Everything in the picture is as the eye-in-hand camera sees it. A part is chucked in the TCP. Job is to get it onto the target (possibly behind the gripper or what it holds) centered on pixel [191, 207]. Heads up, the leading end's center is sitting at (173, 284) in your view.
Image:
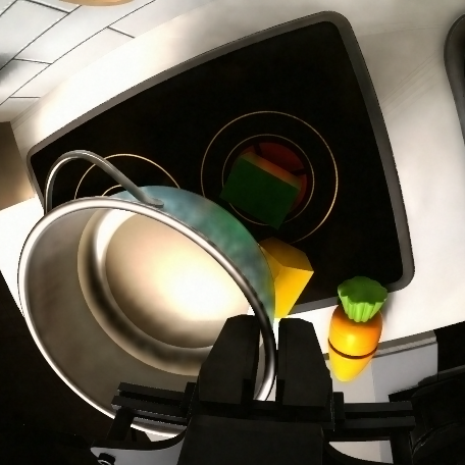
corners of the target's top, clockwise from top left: (28, 157), (333, 17), (405, 280), (106, 336)
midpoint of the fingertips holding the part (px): (269, 333)
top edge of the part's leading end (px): (166, 194)
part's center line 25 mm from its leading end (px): (153, 309)
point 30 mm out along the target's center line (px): (175, 219)
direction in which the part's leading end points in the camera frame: [0.24, -0.36, 0.90]
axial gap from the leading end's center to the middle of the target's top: 70 mm
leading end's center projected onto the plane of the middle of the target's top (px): (210, 240)
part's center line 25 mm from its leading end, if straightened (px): (153, 308)
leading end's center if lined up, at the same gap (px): (146, 241)

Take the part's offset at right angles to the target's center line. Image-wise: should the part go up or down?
Up

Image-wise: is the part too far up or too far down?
Too far down

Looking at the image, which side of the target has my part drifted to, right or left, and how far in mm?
Right, 13 mm

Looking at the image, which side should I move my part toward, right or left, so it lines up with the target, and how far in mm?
Left, 13 mm
